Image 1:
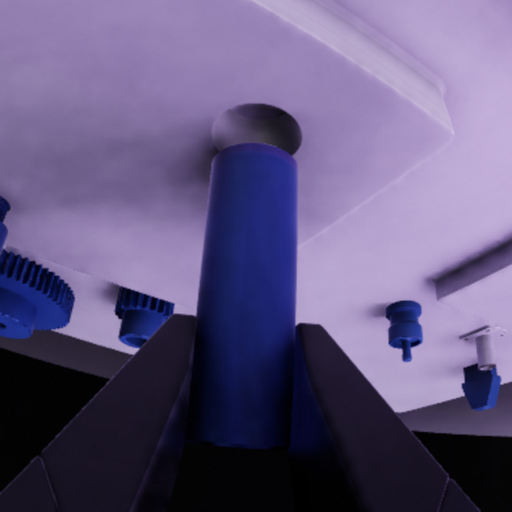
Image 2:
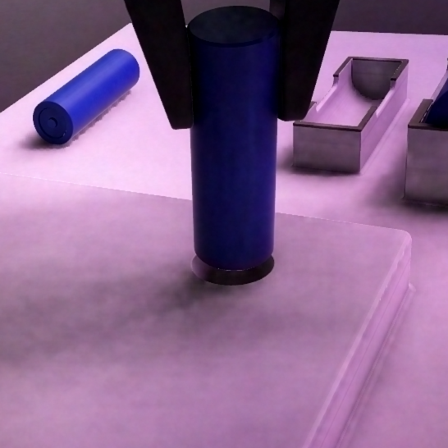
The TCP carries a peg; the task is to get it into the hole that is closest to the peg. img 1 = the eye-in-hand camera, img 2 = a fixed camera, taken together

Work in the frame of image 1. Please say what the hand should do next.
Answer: Tilt the peg's tail end 8° nearer to the camera, pivoting on its leading end. Move the peg 2.4 mm nearer to the camera. Then slide it straight in.
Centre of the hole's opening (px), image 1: (256, 137)
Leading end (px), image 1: (255, 165)
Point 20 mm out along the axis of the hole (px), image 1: (250, 225)
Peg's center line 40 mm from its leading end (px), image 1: (240, 387)
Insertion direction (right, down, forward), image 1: [0.09, -0.82, 0.56]
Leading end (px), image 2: (233, 247)
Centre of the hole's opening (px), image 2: (232, 262)
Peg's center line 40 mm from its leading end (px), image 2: (232, 72)
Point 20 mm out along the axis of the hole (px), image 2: (228, 177)
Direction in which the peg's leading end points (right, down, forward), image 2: [0.13, 0.80, 0.59]
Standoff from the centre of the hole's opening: 5.1 mm
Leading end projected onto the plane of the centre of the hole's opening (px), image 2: (234, 268)
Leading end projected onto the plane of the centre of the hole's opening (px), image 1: (256, 145)

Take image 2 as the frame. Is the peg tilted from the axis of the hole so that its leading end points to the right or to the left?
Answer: Left

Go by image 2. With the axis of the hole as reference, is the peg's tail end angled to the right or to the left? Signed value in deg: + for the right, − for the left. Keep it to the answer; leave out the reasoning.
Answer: 2

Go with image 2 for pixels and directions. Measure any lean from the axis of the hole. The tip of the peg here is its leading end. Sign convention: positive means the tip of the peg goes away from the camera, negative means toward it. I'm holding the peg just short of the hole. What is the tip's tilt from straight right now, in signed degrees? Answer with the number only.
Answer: 8

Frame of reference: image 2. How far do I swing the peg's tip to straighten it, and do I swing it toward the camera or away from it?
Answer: 8°, toward the camera
